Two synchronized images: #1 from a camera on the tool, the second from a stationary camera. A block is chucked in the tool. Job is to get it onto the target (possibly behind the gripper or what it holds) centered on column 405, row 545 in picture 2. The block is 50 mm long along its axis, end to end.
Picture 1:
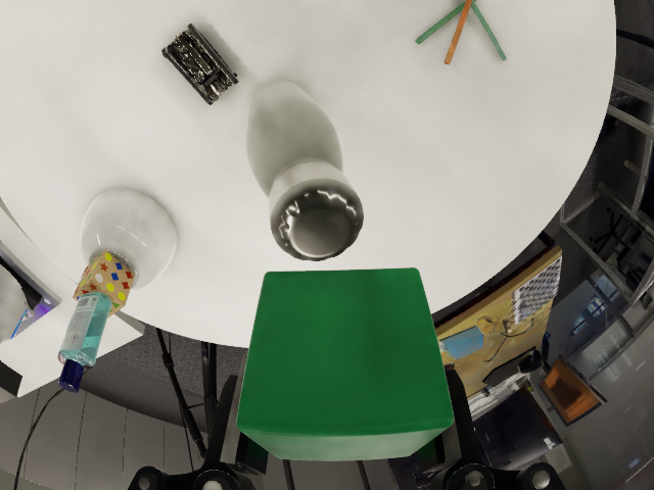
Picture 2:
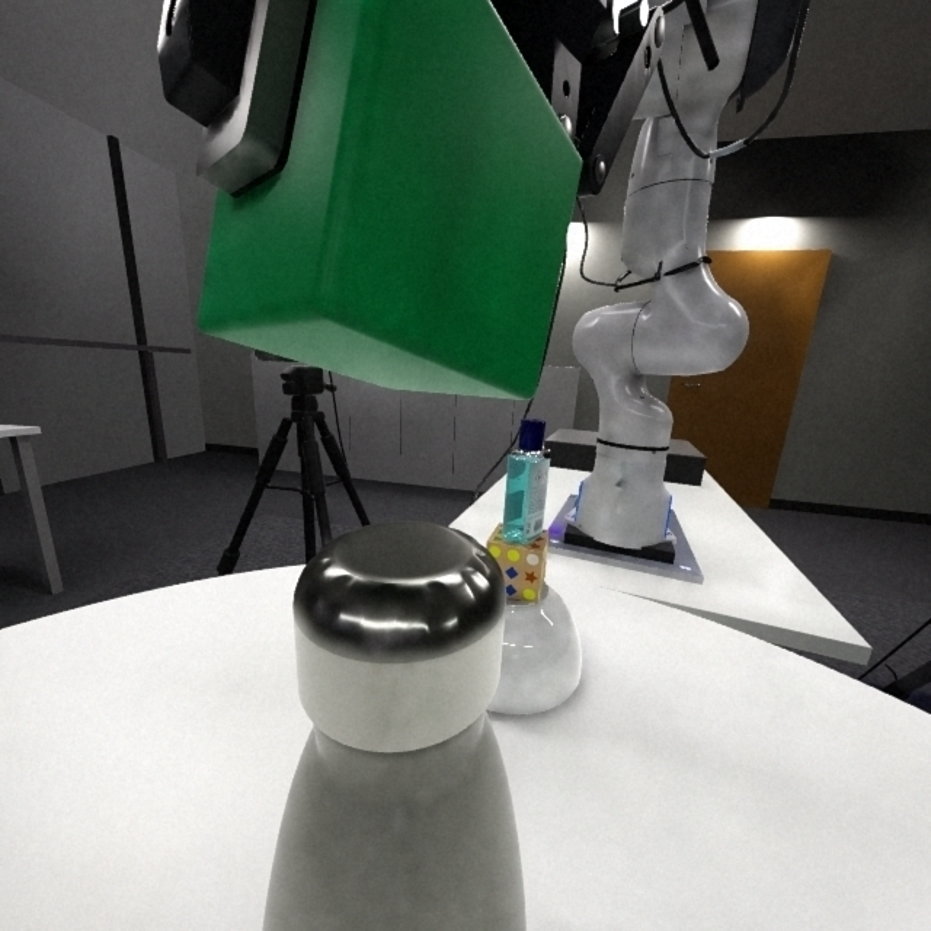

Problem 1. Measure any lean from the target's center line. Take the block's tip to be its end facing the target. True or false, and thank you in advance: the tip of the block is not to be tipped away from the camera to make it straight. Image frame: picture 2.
False
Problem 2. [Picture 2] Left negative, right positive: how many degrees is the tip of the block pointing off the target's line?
-10.1°
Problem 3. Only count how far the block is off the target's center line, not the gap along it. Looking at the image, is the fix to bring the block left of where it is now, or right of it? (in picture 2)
The fix is to bring it right.
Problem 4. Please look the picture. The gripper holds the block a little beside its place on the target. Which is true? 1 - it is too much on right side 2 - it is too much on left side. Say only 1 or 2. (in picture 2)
2
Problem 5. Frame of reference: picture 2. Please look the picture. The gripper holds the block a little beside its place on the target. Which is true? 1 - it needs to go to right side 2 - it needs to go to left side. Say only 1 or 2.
1
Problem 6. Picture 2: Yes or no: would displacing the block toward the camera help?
Yes
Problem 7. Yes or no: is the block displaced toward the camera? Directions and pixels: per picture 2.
No
